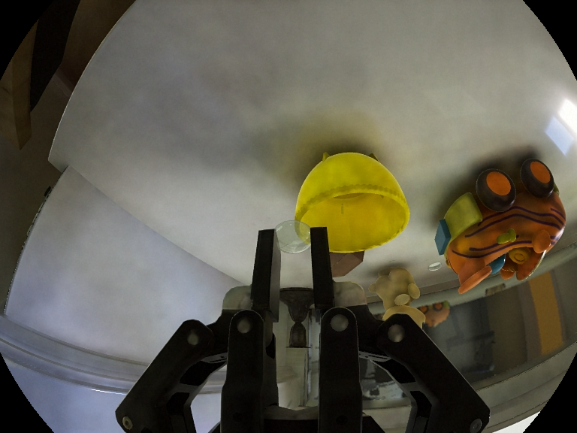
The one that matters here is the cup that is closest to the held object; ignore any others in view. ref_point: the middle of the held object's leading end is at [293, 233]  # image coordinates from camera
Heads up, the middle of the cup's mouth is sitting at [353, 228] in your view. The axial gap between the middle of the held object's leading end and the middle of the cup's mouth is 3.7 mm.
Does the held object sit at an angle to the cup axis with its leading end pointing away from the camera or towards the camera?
Away
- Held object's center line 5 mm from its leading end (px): [292, 241]
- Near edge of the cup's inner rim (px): [358, 193]
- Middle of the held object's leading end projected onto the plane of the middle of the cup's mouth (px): [293, 227]
